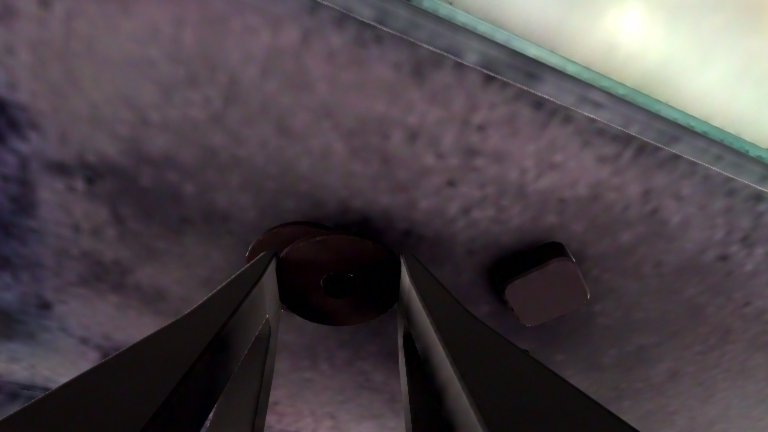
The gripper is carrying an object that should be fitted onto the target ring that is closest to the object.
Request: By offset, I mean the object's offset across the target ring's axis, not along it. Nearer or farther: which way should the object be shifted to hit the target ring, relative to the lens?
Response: Farther

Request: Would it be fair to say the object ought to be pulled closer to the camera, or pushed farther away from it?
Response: pushed

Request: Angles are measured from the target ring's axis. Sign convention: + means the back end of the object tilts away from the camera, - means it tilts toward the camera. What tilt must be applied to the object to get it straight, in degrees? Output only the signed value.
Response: -5

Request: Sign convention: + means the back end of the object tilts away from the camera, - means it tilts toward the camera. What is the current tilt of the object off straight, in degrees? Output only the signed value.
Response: +5

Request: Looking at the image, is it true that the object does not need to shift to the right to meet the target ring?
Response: Yes

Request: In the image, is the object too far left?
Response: No
